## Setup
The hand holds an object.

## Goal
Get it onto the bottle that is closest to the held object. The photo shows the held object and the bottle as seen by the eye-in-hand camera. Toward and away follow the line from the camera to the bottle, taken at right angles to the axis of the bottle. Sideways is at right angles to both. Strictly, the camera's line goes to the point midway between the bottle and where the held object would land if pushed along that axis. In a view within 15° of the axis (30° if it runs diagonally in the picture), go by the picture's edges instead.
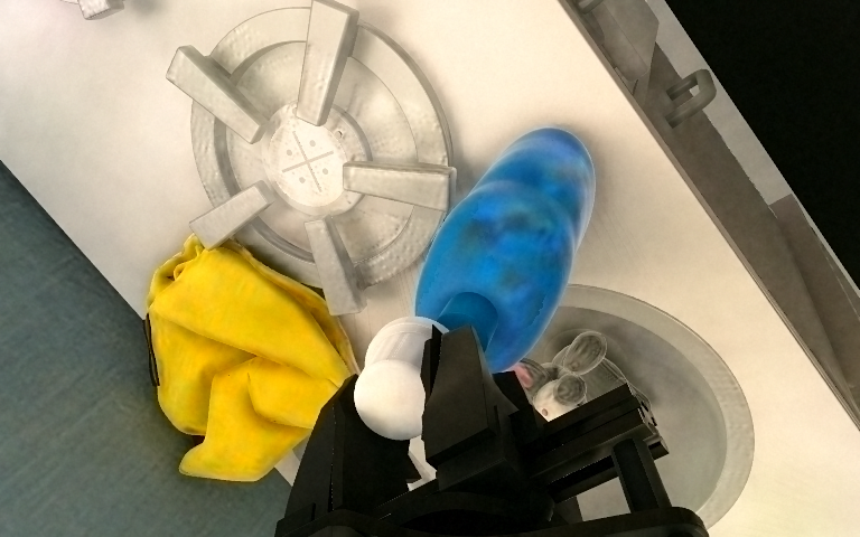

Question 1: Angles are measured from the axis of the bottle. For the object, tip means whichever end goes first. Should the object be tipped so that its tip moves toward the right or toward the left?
Its tip should move toward the right.

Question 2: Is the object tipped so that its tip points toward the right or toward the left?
Its tip points toward the left.

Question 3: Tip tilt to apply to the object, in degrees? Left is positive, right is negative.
-2°

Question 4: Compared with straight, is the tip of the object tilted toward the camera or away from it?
The tip is tilted 13° away from the camera.

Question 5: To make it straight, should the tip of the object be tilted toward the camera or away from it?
The tip should be tilted 13° toward the camera.

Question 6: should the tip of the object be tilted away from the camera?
no

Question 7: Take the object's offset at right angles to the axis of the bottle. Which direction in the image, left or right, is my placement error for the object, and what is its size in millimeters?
Left, 6.3 mm

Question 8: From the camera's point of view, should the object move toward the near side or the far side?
Toward the near side.

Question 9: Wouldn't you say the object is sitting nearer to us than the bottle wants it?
No
